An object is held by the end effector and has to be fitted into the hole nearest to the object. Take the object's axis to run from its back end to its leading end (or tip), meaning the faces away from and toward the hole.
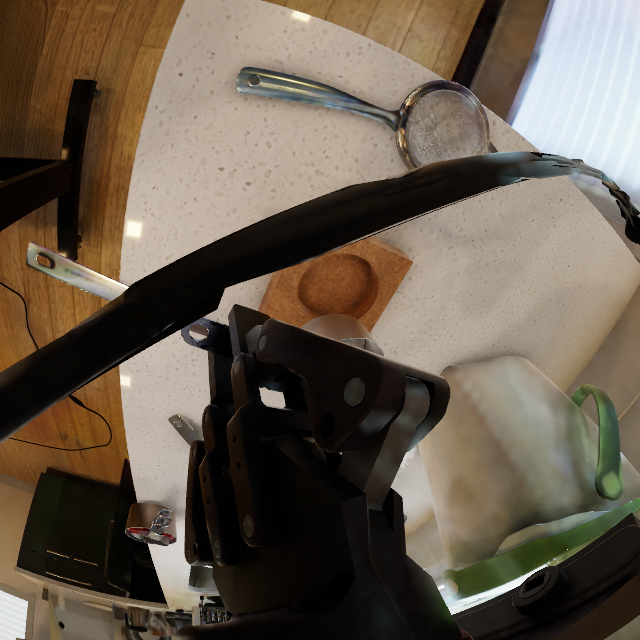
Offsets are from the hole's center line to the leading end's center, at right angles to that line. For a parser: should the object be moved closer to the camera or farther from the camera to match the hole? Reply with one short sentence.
It should be moved closer to the camera.

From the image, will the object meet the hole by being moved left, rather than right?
No

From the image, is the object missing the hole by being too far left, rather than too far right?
Yes

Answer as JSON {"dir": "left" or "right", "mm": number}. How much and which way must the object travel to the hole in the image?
{"dir": "right", "mm": 18.7}

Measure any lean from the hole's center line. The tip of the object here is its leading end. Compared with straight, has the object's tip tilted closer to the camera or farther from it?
Closer to the camera.

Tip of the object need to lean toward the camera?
No

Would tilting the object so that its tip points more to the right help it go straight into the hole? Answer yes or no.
yes

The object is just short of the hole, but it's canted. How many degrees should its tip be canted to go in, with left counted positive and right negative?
-2.5°

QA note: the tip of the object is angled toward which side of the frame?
Left
